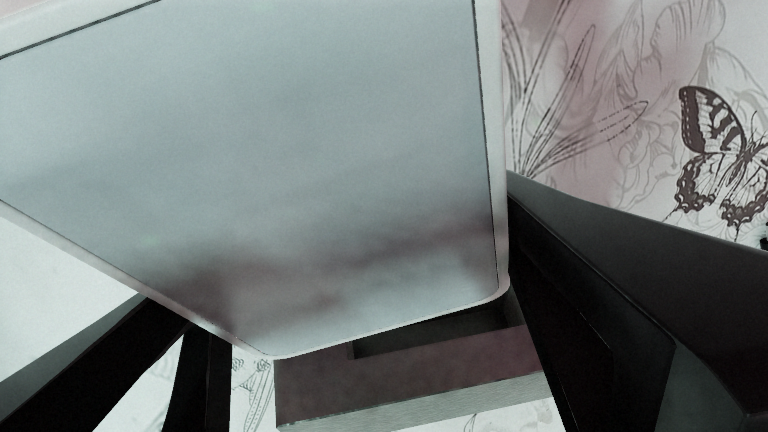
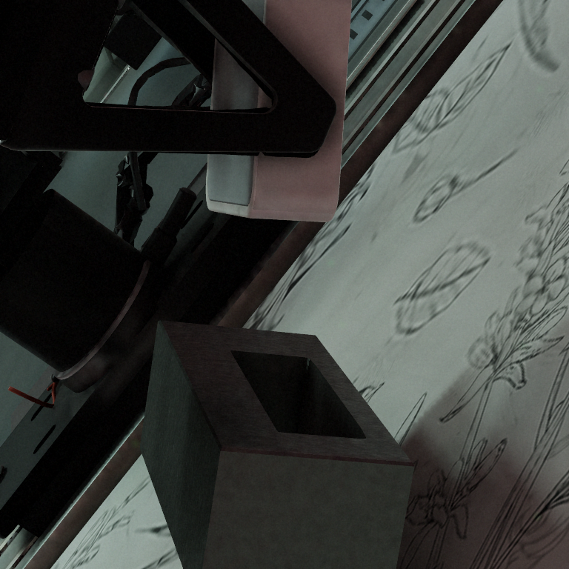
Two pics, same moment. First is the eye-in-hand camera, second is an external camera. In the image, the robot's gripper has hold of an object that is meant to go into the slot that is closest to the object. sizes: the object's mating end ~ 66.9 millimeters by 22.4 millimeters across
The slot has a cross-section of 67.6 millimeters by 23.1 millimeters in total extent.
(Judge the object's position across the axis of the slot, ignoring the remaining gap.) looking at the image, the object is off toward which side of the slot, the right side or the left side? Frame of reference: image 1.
the left side

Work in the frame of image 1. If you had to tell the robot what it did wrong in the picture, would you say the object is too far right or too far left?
I'd say it's too far left.

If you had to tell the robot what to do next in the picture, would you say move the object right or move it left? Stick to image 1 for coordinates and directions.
I'd say move it right.

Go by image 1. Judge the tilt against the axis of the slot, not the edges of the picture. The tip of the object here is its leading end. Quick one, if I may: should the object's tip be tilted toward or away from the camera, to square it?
Toward

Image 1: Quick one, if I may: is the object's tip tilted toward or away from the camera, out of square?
Away

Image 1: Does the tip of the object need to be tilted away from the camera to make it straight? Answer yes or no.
no

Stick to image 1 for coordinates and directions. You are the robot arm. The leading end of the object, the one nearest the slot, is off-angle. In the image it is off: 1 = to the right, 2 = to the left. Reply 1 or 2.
1

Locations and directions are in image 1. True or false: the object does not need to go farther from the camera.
False

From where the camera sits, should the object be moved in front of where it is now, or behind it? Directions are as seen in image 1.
behind

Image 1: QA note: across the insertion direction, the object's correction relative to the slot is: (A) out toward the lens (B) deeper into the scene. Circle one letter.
B
